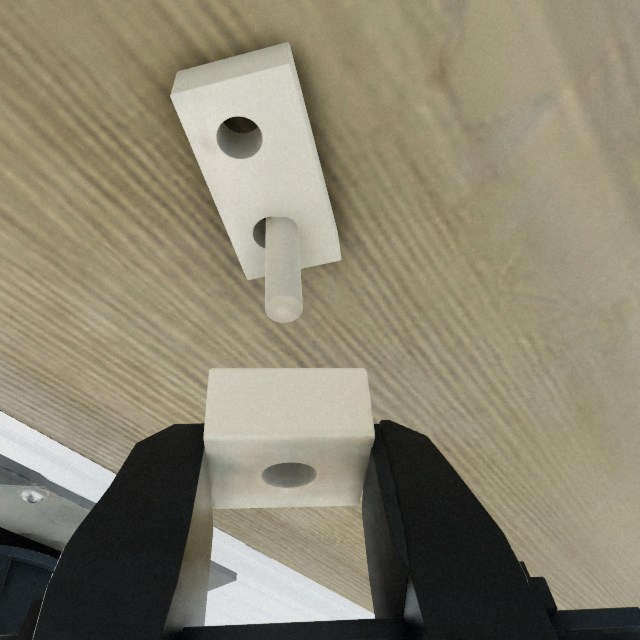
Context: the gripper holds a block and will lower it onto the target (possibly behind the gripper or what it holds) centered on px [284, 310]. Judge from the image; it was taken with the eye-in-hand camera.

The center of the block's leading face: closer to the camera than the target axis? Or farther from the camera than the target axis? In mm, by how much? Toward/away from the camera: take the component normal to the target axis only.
0.8 mm closer
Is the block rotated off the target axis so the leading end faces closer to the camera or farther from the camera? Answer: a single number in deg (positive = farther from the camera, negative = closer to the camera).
-6
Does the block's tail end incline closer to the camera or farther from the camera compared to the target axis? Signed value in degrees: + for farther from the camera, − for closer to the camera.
6
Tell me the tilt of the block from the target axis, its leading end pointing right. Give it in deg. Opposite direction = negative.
0
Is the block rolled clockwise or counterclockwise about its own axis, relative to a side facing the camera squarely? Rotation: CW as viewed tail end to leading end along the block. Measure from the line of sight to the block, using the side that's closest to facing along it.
Clockwise
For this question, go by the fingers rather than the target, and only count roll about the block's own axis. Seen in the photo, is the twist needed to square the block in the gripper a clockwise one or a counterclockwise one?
It's a counterclockwise twist.
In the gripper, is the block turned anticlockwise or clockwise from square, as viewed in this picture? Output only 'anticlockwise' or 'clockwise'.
clockwise
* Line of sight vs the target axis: 42°
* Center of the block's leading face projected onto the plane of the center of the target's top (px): (284, 308)
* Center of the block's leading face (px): (287, 408)
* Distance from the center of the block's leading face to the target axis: 0.8 mm
